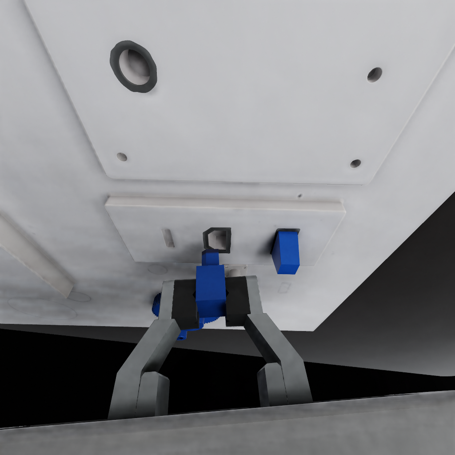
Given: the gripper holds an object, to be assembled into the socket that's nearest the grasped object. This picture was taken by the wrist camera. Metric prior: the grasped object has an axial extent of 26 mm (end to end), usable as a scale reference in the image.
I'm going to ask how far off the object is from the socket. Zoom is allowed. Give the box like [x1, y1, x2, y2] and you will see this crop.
[150, 190, 300, 340]
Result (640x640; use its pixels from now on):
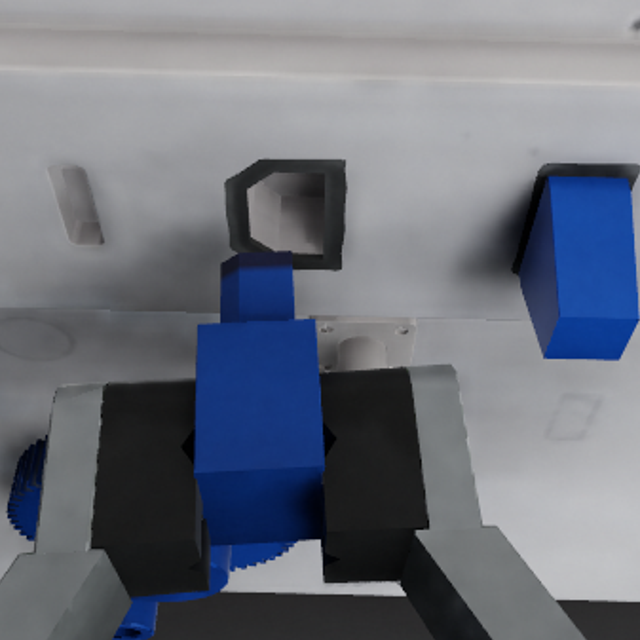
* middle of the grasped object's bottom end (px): [258, 291]
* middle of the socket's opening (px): [286, 217]
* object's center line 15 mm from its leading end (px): [260, 408]
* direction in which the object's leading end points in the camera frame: [-0.07, -0.77, 0.64]
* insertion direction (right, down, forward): [0.02, -0.76, 0.66]
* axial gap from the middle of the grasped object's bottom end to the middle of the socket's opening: 13 mm
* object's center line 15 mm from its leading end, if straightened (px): [249, 407]
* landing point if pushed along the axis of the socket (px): [265, 202]
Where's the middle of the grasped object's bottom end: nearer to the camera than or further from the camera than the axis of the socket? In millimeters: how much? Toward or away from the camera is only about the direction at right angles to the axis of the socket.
3 mm nearer
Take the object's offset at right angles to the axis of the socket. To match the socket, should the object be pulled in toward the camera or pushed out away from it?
Pushed out
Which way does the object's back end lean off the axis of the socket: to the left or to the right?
right
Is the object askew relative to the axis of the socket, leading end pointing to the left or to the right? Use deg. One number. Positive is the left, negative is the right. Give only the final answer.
5
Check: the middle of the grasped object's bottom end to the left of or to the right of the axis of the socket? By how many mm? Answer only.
3 mm left
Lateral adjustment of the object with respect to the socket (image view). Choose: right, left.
Right
